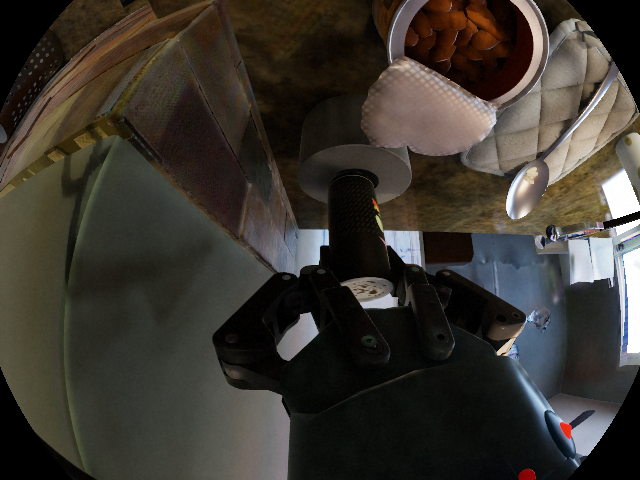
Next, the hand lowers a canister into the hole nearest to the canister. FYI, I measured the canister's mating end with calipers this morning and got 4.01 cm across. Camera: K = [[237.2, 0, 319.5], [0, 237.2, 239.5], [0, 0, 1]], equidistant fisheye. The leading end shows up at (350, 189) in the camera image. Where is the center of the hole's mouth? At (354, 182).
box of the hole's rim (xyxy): [330, 168, 378, 194]
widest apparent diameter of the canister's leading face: 47 px
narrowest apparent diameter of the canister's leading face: 34 px
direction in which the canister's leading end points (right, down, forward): [-0.02, -0.82, 0.57]
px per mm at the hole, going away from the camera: 0.6
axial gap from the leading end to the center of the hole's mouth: 6.6 mm
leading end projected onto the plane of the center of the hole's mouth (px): (350, 182)
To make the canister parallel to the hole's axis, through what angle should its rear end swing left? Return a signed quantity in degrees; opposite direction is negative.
5
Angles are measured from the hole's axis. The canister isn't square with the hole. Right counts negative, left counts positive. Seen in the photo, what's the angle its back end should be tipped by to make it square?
5°
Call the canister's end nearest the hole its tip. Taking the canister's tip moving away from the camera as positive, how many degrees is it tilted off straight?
16°
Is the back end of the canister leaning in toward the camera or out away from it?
toward
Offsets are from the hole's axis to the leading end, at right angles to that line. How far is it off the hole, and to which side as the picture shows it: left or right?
3.7 mm to the left
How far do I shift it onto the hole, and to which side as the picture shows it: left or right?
3.7 mm to the right
